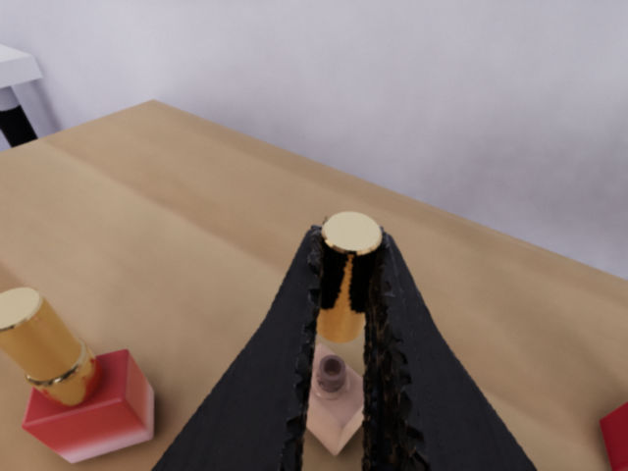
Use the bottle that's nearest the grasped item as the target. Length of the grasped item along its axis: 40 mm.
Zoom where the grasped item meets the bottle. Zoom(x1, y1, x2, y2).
zoom(240, 220, 440, 420)
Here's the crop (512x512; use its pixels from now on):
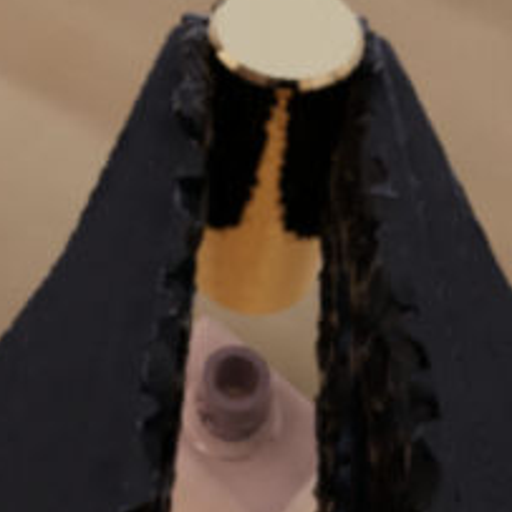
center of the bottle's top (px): [236, 377]
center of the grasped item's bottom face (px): [252, 254]
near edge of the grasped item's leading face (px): [244, 314]
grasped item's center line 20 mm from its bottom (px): [267, 156]
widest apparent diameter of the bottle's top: 72 px
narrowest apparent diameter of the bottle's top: 66 px
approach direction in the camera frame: [-0.04, 0.74, 0.67]
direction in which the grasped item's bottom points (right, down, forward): [-0.03, 0.70, 0.71]
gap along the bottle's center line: 29.1 mm
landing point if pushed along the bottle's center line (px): [236, 371]
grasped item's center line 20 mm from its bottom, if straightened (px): [268, 146]
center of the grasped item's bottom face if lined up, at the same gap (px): [253, 260]
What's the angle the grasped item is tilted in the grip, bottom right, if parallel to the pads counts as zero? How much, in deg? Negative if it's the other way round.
0
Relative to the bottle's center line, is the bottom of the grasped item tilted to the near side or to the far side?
far side
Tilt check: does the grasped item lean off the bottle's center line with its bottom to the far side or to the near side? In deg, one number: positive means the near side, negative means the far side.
-4
